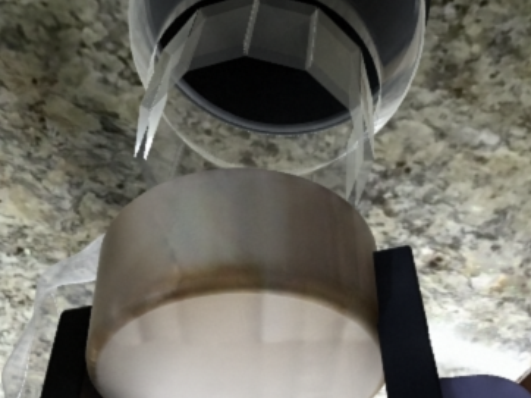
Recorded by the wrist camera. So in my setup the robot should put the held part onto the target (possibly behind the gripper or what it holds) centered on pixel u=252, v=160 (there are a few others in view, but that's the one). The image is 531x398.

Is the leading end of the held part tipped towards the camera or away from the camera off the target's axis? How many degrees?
Towards, 7°

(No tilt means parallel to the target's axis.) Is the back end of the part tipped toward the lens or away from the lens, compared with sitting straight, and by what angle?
Away from the lens, 7°

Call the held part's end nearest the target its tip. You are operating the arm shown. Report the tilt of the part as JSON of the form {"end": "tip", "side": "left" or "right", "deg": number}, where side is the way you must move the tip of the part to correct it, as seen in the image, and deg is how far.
{"end": "tip", "side": "right", "deg": 8}

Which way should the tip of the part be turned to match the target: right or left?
Right

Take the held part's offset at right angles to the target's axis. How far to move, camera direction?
13.8 mm toward the camera.

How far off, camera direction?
13.8 mm too far from the camera.

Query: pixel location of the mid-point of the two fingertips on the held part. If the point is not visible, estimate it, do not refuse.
(247, 306)

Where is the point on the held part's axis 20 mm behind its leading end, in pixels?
(240, 362)

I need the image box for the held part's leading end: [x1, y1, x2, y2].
[99, 165, 376, 344]

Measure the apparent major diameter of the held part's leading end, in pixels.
277 px

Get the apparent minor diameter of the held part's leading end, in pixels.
179 px

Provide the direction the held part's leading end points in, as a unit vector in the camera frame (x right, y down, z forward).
[-0.02, -0.80, 0.60]

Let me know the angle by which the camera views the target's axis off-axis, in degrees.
35°

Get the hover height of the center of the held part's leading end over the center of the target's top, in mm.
14.0 mm

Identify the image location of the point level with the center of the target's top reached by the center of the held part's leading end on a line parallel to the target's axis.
(247, 220)
